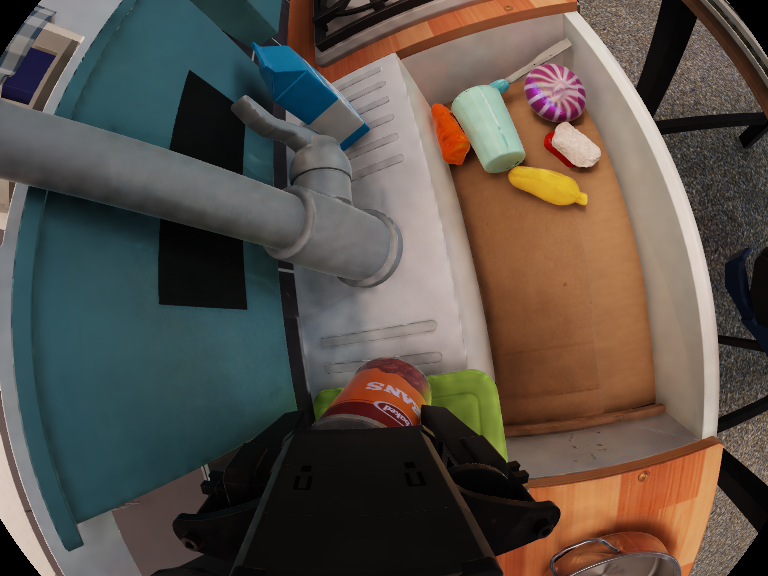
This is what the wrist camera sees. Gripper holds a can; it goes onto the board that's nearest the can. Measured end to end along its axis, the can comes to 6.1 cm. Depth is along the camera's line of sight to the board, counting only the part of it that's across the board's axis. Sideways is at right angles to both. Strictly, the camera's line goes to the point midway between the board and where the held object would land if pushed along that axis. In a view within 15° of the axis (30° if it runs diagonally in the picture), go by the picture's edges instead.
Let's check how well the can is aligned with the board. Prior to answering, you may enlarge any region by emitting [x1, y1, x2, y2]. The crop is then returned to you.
[210, 156, 630, 576]
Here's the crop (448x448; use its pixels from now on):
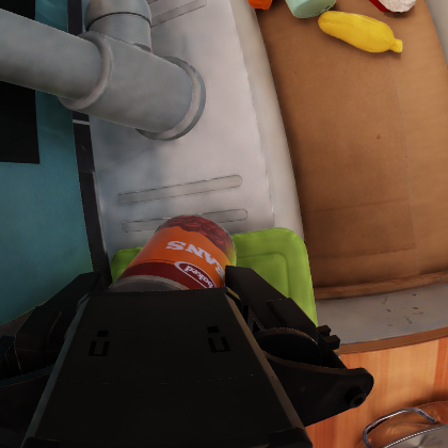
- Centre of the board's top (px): (194, 307)
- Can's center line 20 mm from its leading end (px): (183, 274)
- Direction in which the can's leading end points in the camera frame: [0.23, -0.13, 0.96]
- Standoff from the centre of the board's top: 10.5 mm
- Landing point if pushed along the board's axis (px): (201, 249)
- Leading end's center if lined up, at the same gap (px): (186, 315)

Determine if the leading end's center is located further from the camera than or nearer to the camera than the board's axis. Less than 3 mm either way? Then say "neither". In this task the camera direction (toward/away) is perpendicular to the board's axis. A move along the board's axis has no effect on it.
Nearer

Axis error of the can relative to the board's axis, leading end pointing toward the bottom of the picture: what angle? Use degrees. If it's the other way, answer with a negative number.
-17

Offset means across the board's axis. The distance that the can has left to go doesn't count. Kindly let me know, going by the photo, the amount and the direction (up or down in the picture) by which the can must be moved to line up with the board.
Down, 23.6 mm

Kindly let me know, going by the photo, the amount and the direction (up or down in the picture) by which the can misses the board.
Up, 23.6 mm
